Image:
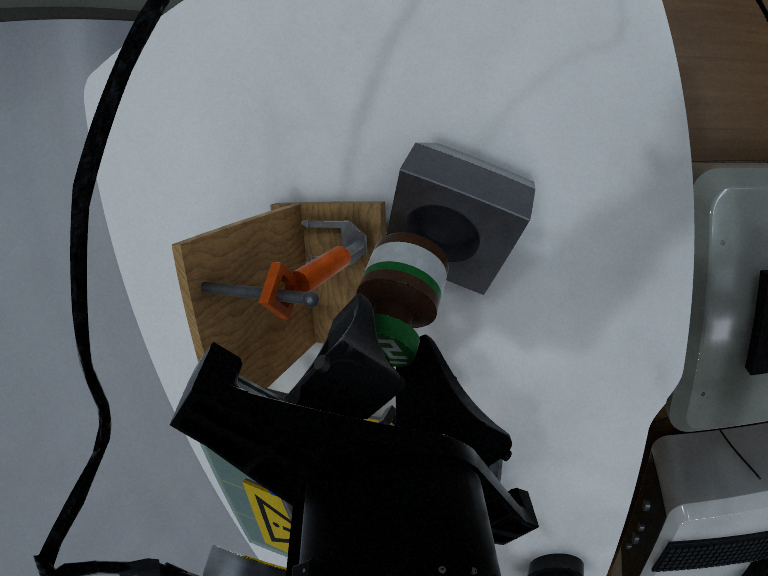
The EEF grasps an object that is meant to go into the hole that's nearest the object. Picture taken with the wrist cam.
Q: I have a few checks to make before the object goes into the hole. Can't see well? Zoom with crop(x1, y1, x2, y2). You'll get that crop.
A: crop(320, 180, 530, 390)
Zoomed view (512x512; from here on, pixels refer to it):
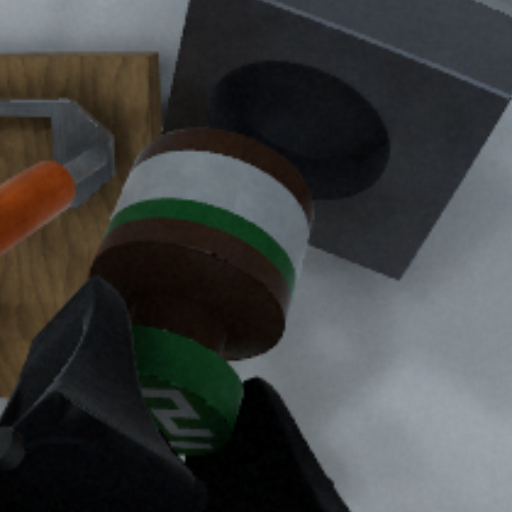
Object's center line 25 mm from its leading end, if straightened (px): (185, 276)
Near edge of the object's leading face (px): (246, 132)

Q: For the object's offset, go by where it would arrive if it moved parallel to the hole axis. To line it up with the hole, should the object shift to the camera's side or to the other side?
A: the camera's side

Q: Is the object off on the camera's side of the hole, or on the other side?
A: the other side
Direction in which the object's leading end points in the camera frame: [0.29, -0.79, 0.55]

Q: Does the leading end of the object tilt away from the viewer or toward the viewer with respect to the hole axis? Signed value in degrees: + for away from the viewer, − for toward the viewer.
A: 1
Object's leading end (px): (224, 190)
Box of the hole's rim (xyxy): [207, 61, 389, 200]
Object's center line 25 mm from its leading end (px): (194, 279)
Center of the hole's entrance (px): (296, 134)

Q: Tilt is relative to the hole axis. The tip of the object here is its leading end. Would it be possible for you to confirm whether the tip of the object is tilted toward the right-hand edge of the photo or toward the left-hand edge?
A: It is tilted toward the left-hand edge.

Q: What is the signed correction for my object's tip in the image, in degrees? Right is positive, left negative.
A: 4°
